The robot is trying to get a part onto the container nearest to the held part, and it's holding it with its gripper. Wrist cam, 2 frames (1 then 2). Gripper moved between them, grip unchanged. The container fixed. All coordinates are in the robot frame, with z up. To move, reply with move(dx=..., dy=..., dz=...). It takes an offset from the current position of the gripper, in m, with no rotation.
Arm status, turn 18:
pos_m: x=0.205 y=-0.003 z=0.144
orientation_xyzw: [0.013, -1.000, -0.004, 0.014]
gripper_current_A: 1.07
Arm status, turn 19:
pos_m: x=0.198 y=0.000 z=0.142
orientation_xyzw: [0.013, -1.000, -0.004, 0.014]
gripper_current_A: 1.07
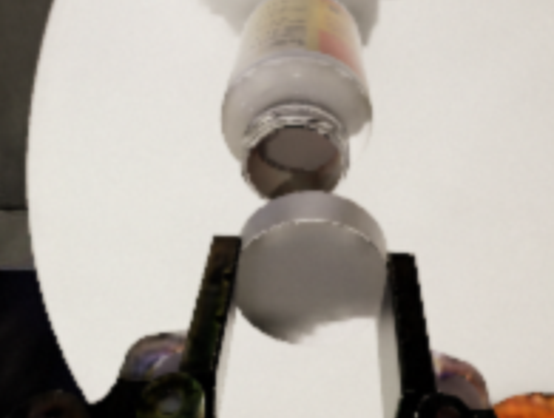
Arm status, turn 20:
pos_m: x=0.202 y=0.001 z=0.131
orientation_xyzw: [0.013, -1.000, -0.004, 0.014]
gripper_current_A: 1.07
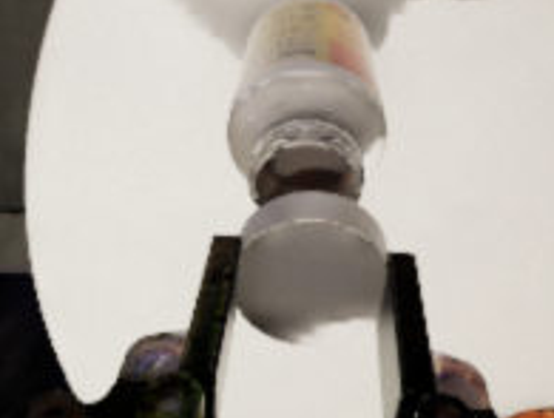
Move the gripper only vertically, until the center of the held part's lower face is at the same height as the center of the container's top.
move(dx=0.000, dy=0.000, dz=-0.030)
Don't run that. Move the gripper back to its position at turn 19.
move(dx=-0.004, dy=-0.001, dz=0.011)
